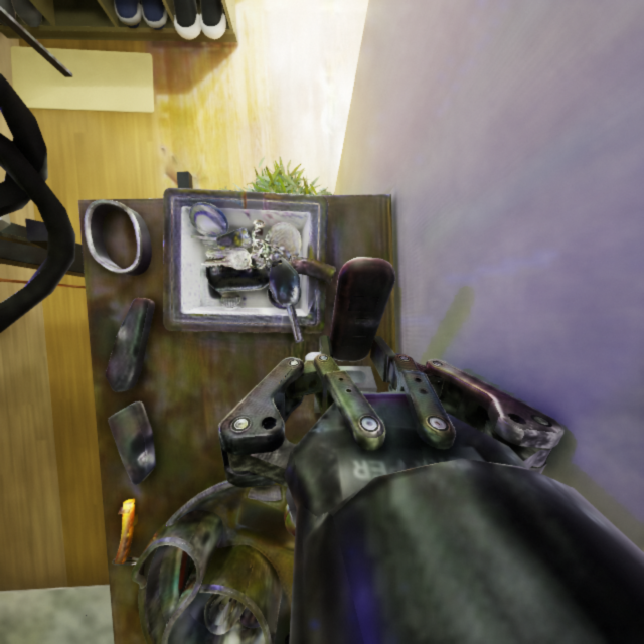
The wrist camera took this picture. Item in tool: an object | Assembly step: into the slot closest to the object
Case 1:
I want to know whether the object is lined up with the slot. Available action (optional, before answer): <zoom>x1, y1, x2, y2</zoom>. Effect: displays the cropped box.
<zoom>210, 220, 440, 450</zoom>
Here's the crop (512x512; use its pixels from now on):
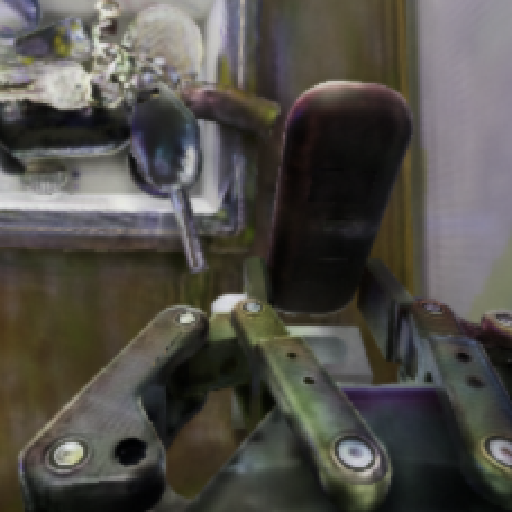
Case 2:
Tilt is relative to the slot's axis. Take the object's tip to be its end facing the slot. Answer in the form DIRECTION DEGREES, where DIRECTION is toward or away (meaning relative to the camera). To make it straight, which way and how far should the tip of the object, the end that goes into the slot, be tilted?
toward 8
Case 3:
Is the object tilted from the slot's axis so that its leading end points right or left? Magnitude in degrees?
left, 2°
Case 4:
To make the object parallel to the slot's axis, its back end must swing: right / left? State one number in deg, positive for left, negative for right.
+2
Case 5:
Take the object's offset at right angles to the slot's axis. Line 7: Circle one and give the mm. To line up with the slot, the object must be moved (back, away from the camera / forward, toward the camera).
Forward, toward the camera, 3 mm
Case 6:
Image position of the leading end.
(305, 307)
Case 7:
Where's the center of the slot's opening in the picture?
(304, 348)
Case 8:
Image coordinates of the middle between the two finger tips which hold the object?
(311, 281)
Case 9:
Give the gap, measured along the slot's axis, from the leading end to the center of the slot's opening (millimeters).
21 mm
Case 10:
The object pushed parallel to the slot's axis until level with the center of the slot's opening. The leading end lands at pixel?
(299, 341)
